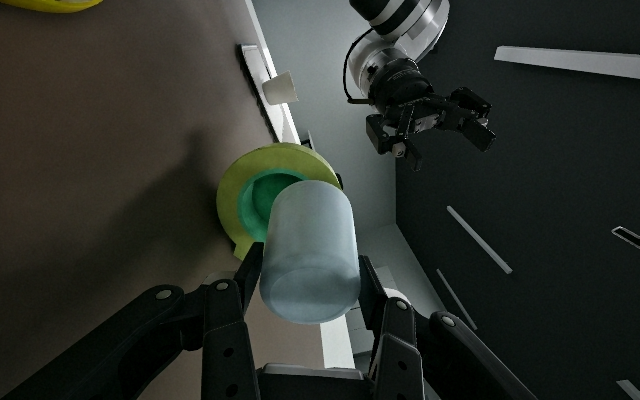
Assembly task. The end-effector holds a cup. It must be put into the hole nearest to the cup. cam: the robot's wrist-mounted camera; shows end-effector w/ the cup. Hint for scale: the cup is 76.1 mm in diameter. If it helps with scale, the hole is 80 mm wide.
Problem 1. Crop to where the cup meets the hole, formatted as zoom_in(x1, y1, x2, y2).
zoom_in(180, 110, 430, 360)
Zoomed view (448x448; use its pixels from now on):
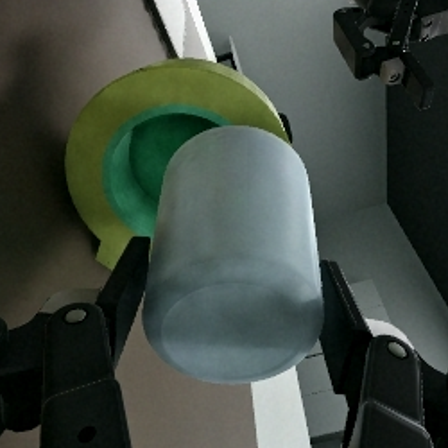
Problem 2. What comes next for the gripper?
Swing the cup's back end 5 degrees closer to the camera, pivoting on its leading end. Shift the cup 2.95 cm left and 0.72 cm farther from the camera. Then slide it straight in.
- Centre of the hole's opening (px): (182, 182)
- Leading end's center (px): (236, 193)
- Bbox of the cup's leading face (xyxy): [163, 124, 308, 249]
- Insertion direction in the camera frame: [-0.03, -0.37, 0.93]
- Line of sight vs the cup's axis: 32 degrees
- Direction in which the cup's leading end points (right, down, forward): [-0.03, -0.44, 0.90]
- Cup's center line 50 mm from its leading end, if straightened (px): (235, 251)
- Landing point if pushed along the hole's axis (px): (236, 181)
